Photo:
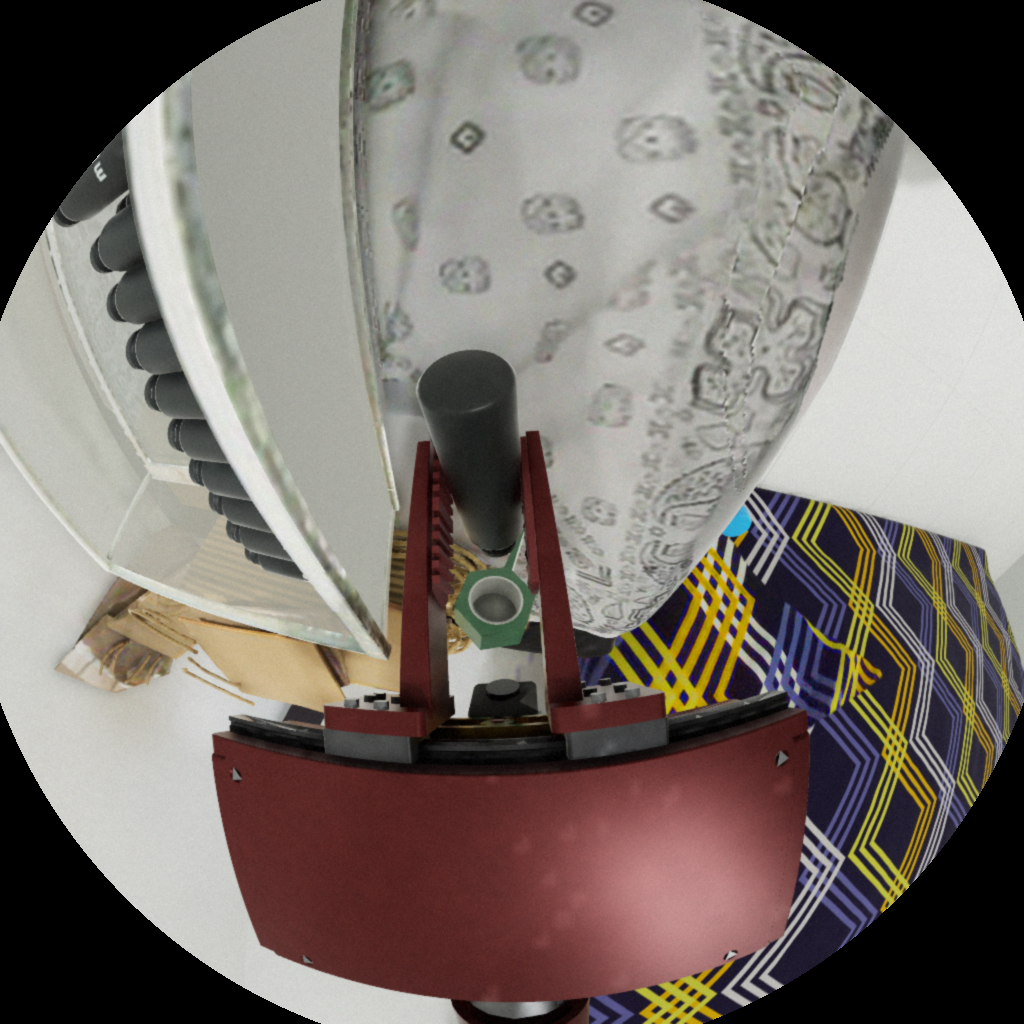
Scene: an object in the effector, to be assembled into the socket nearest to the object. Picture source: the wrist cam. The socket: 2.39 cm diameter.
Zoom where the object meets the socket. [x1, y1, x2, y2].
[300, 340, 690, 730]
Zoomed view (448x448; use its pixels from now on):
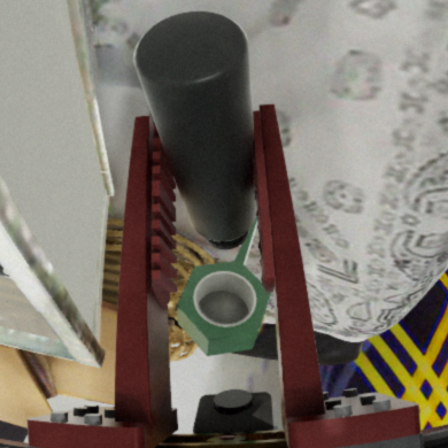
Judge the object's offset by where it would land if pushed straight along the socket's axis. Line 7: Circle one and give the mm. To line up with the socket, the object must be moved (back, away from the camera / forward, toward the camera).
Forward, toward the camera, 9.7 mm
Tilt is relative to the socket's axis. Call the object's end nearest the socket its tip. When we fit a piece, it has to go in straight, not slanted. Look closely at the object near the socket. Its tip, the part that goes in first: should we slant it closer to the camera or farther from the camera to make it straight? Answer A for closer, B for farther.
A
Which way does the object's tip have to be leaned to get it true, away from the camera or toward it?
Toward
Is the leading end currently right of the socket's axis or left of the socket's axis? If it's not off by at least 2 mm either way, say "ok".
left
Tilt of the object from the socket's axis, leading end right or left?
right
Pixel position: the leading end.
x=226, y=229
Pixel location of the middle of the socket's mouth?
x=225, y=298
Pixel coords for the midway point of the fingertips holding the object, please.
x=208, y=133
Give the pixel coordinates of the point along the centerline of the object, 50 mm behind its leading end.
x=209, y=149
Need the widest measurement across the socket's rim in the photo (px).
57 px
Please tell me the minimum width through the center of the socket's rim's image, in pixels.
50 px
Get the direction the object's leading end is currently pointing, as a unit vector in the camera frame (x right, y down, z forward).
[0.06, 0.49, 0.87]
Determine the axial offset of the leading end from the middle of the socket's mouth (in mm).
34.9 mm
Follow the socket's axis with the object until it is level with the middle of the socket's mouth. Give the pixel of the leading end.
x=220, y=277
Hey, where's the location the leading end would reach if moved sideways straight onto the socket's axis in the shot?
x=232, y=252
